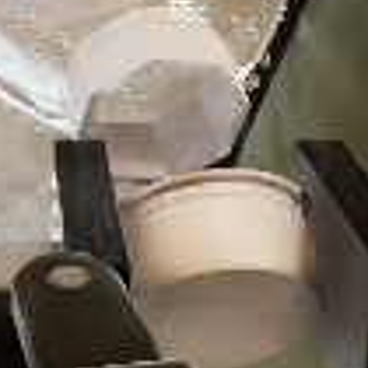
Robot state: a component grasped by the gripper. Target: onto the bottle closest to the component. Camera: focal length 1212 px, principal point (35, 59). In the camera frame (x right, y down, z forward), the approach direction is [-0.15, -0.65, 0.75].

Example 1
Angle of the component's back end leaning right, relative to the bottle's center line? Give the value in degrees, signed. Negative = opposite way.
-5
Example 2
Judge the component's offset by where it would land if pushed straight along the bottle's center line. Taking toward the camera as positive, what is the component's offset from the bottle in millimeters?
-10.8 mm
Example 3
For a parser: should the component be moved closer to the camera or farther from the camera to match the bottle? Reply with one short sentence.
It should be moved closer to the camera.
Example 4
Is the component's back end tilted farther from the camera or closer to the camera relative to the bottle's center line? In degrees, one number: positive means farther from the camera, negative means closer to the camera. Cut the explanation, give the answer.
+6
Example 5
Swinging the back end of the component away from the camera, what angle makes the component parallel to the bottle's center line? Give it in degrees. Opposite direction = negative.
-6
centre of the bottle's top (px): (161, 125)
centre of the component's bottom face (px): (201, 233)
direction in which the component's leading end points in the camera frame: [-0.09, -0.74, 0.66]
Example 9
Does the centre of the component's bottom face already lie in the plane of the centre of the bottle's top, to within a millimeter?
no
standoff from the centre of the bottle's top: 11.2 mm
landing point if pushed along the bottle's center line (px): (181, 173)
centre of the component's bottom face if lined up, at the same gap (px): (181, 184)
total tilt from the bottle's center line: 8°
